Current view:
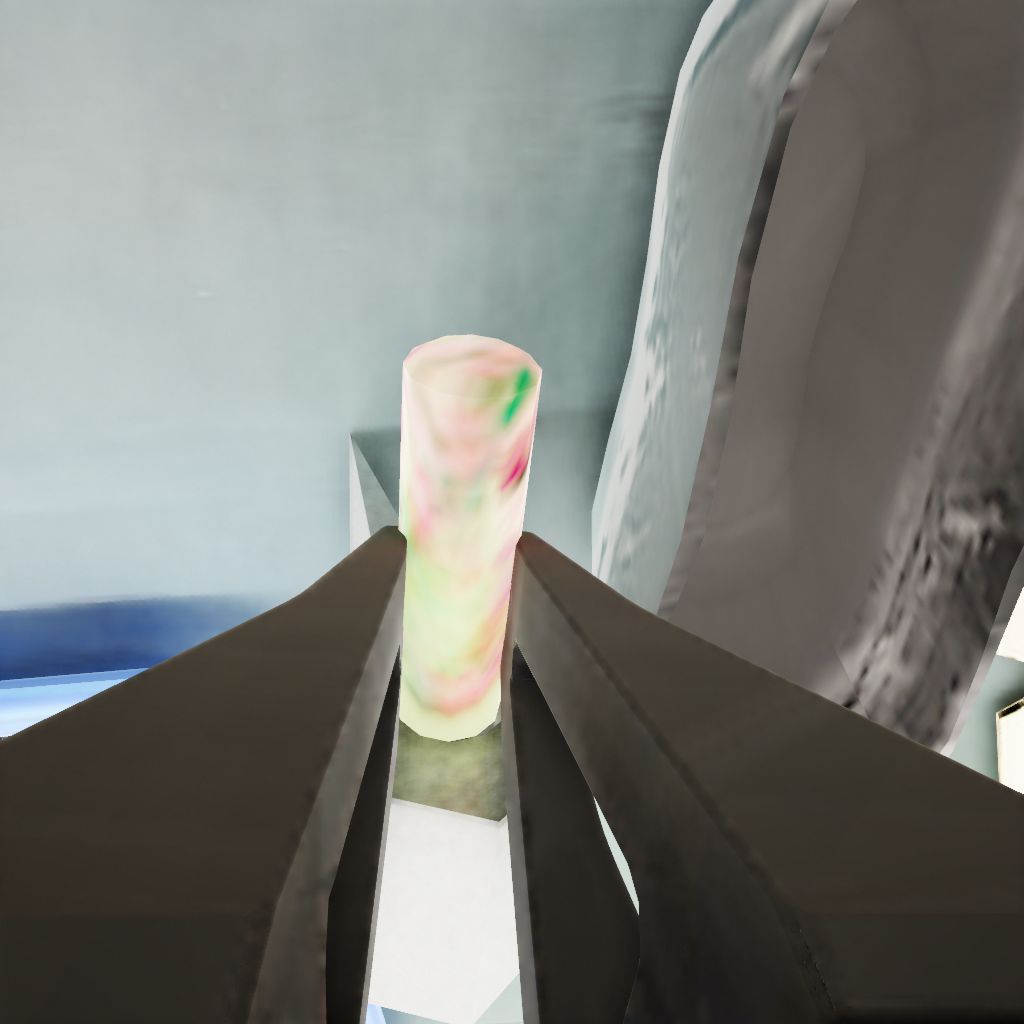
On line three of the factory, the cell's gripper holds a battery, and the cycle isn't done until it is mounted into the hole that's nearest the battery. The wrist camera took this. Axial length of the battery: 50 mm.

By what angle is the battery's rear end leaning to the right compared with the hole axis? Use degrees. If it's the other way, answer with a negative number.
0
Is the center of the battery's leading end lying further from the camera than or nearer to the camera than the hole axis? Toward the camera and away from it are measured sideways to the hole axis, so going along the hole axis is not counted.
Nearer
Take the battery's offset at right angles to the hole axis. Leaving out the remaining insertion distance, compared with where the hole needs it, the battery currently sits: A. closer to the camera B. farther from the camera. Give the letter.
A
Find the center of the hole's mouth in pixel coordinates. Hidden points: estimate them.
(450, 694)
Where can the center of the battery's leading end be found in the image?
(447, 704)
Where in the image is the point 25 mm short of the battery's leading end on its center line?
(458, 555)
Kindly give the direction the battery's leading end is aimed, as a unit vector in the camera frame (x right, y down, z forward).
[-0.10, 0.82, 0.57]
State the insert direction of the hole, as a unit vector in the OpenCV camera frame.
[-0.10, 0.82, 0.56]
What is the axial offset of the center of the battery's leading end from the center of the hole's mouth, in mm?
1.1 mm
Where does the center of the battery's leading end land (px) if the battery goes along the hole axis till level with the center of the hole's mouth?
(446, 710)
